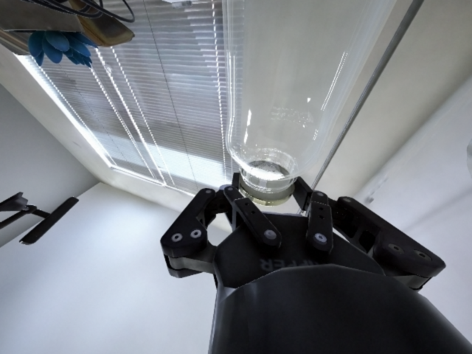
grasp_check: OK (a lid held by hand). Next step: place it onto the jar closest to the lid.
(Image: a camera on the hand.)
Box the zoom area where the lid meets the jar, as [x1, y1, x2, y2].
[210, 130, 320, 240]
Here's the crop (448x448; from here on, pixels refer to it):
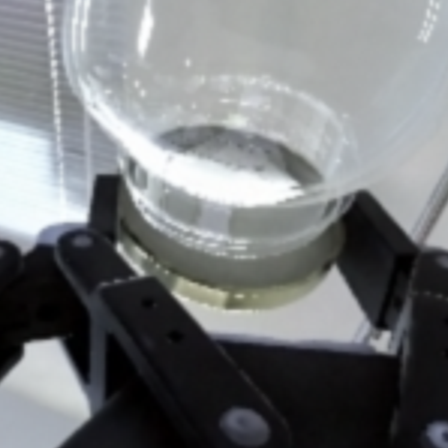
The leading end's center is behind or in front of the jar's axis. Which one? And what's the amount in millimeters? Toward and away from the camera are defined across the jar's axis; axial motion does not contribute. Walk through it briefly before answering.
Leading end at [228, 195], jar at [229, 179]
Gap along the axis ≈ 6.1 mm
Pushed straight on, it lands at [231, 180]
Its miss has a component of 0.4 px toward the viewer
Scale that way ≈ 2.38 px/mm
Offset = 0.4 / 2.38 = 0.2 mm
=> in front, 0.2 mm
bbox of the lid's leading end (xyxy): [113, 123, 347, 292]
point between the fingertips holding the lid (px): [223, 202]
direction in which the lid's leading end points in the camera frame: [0.07, -0.70, -0.71]
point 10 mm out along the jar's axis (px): [224, 204]
